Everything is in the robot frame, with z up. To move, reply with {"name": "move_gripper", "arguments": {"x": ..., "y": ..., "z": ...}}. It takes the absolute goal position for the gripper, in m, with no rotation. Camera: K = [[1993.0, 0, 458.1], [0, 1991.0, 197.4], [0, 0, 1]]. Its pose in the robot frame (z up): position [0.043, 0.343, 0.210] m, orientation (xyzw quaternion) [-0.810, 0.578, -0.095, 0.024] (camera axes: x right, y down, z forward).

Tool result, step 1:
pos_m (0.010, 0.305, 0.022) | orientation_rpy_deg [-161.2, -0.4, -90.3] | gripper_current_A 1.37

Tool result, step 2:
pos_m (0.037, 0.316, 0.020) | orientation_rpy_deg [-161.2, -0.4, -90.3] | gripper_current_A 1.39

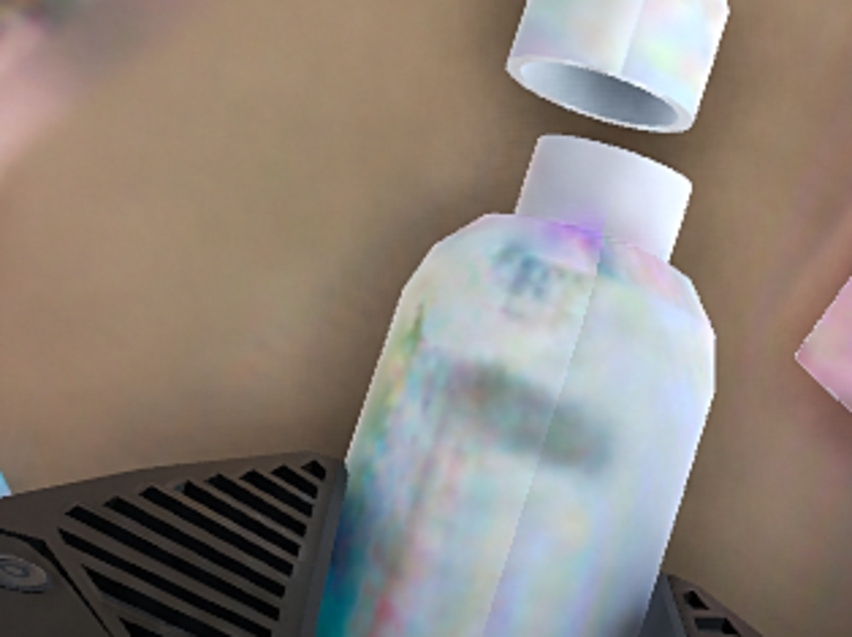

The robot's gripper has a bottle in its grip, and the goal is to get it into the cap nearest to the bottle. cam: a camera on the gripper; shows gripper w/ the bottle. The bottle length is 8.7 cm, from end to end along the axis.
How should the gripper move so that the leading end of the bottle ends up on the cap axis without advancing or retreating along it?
{"name": "move_gripper", "arguments": {"x": 0.037, "y": 0.319, "z": 0.012}}
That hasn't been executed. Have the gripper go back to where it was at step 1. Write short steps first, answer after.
Now at (0.037, 0.316, 0.020)
Move by (-0.027, -0.011, 0.002)
x: 0.037 - 0.027 = 0.010
y: 0.316 - 0.011 = 0.305
z: 0.020 + 0.002 = 0.022
Final answer: {"name": "move_gripper", "arguments": {"x": 0.010, "y": 0.305, "z": 0.022}}
